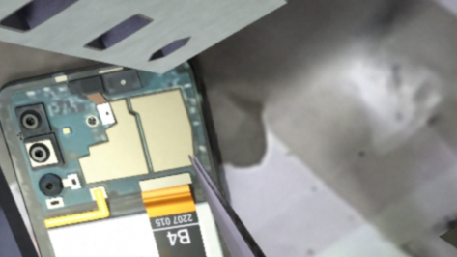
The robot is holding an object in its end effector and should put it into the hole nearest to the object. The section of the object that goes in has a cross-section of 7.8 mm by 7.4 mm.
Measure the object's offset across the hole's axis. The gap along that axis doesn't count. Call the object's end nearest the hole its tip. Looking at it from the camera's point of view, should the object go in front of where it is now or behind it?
front
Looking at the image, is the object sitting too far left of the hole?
No
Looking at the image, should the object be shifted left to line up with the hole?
Yes
